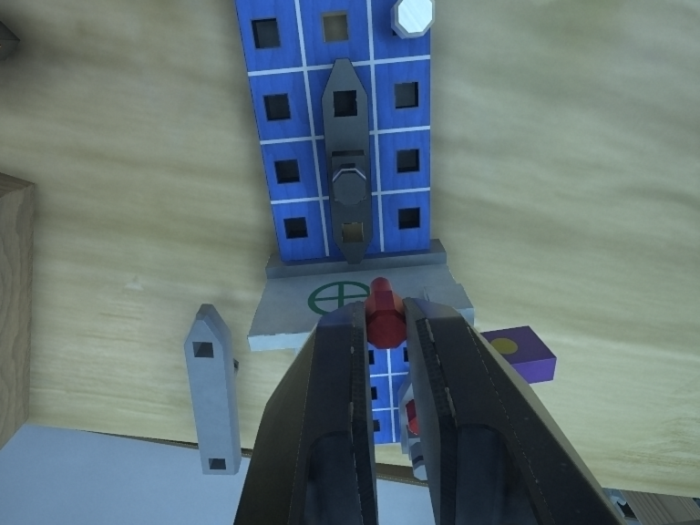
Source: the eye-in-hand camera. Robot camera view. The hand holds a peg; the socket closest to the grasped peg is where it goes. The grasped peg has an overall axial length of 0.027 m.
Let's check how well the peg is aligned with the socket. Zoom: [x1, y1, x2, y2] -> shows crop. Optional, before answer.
[280, 190, 440, 350]
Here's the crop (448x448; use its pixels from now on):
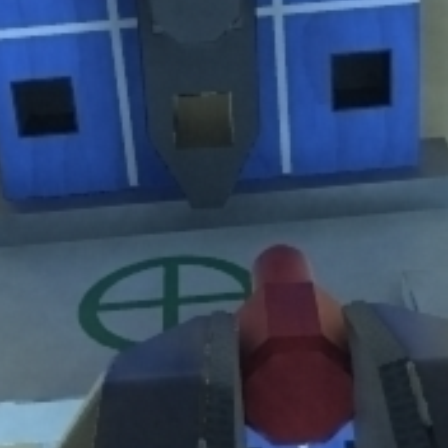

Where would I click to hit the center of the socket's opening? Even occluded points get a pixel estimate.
(203, 121)

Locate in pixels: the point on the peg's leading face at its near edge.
(277, 239)

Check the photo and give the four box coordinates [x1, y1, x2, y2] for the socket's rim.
[171, 91, 233, 149]

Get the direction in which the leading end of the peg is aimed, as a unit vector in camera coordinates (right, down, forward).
[0.01, -0.39, 0.92]

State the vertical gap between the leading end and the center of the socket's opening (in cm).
3.10

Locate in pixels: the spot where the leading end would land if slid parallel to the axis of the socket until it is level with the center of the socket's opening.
(261, 146)

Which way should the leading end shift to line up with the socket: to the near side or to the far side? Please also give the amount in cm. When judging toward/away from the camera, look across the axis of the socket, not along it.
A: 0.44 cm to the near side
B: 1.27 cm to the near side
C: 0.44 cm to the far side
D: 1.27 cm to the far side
A

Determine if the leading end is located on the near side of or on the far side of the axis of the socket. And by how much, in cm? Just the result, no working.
0.44 cm to the far side

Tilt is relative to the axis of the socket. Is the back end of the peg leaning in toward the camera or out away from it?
toward

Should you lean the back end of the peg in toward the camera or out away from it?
away

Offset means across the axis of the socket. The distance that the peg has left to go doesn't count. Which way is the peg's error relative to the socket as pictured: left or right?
Right

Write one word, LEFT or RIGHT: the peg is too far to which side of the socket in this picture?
RIGHT

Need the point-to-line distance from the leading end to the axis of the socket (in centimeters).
0.85
